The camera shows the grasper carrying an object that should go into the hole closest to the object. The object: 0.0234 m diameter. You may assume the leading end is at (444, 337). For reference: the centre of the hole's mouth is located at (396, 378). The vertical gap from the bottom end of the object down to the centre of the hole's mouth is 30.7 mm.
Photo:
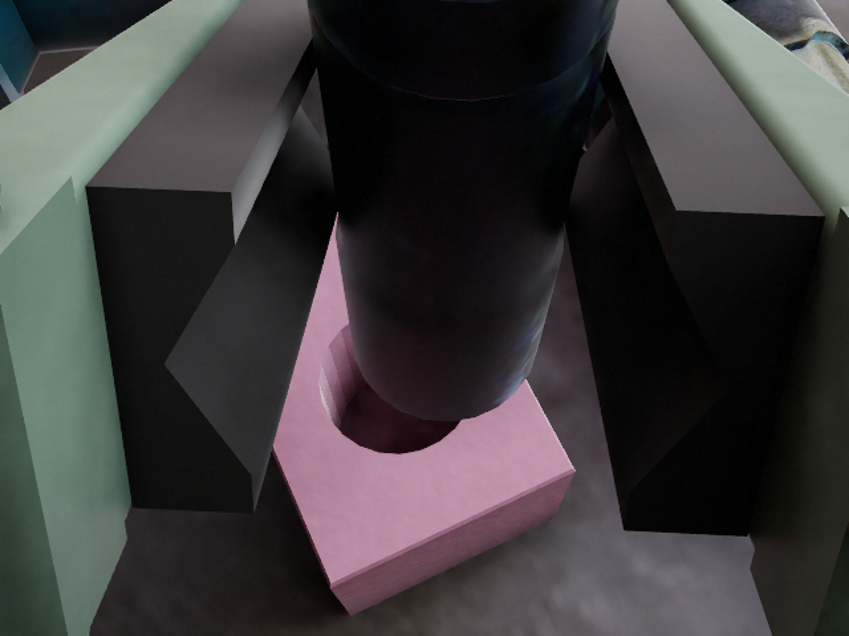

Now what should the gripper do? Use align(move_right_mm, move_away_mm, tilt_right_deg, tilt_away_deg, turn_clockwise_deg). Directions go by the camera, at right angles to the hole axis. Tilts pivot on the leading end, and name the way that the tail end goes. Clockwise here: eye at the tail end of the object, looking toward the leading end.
align(-7.1, 5.7, -1, -2, 0)
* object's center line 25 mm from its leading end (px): (449, 243)
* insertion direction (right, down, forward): [0.02, 0.38, 0.92]
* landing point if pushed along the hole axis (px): (445, 409)
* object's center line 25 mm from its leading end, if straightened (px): (444, 251)
